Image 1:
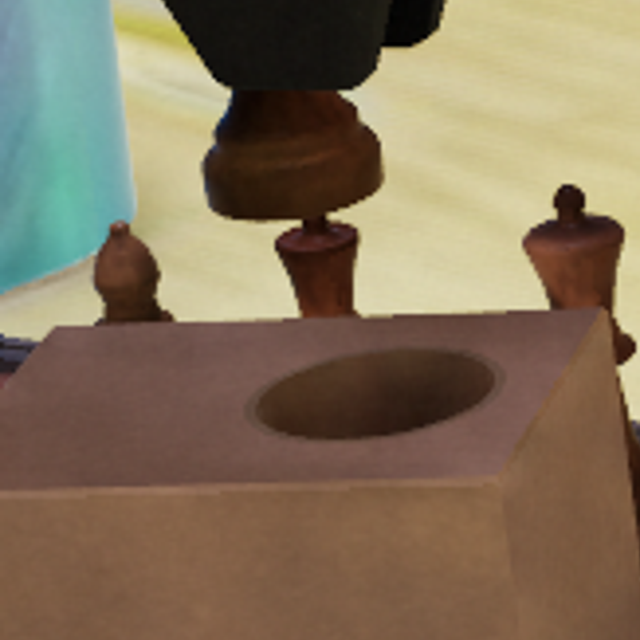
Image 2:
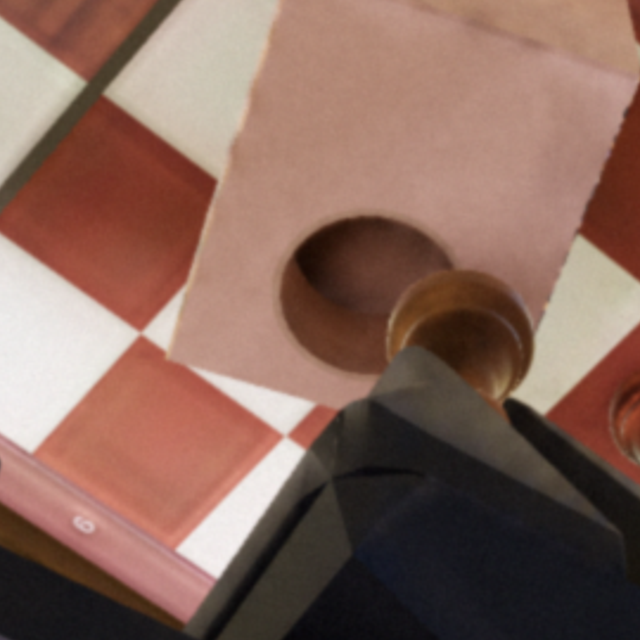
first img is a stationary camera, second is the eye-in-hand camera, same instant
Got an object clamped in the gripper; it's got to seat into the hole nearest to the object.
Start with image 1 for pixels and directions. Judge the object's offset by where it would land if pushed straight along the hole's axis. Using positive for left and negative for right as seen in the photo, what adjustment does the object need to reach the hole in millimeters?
-4.3 mm
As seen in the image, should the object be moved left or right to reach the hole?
Right
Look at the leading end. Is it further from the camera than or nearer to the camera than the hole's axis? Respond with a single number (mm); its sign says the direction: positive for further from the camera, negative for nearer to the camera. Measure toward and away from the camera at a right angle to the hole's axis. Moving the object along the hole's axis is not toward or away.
10.4
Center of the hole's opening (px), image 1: (375, 394)
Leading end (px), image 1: (296, 194)
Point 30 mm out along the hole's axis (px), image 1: (328, 62)
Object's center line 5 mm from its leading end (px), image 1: (288, 139)
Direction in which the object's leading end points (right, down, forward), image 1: [0.11, 0.94, 0.31]
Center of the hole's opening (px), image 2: (370, 296)
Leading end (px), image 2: (460, 331)
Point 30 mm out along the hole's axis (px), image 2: (354, 438)
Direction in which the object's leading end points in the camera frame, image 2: [-0.04, -0.42, 0.91]
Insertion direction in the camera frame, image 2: [-0.02, -0.42, 0.91]
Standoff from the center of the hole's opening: 15.4 mm
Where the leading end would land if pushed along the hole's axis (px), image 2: (462, 265)
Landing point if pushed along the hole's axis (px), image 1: (320, 360)
